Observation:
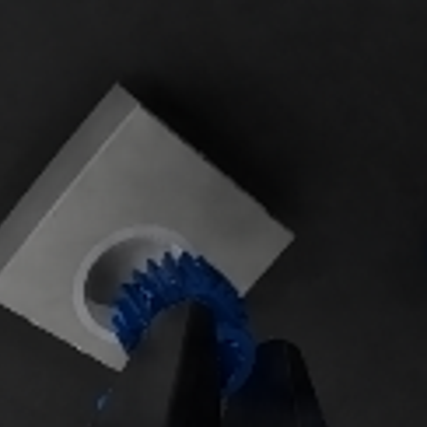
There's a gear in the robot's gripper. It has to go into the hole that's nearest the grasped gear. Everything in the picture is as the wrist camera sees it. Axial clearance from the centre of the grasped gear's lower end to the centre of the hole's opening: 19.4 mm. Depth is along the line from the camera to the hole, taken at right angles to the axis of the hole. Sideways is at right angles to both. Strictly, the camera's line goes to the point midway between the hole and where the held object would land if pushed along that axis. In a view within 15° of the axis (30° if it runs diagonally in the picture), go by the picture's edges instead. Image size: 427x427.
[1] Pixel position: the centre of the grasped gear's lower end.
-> [169, 306]
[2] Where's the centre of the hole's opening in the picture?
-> [138, 286]
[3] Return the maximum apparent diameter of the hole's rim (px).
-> 112 px
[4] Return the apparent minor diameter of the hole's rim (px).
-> 94 px
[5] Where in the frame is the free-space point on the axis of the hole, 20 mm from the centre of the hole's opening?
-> [169, 337]
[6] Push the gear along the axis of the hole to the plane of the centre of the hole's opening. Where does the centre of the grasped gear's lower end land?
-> [138, 259]
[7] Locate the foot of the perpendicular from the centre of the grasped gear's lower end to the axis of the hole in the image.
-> [168, 335]
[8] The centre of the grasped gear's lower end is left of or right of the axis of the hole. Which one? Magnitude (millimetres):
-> Right, 3.0 mm
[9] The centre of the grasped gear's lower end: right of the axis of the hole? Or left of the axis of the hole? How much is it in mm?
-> Right, 3.0 mm
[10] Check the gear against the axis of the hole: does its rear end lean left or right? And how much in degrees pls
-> Right, 2.1 degrees
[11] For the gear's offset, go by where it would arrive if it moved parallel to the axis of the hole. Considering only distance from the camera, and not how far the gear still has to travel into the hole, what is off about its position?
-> It is too close to the camera
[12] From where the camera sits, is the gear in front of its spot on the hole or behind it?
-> in front
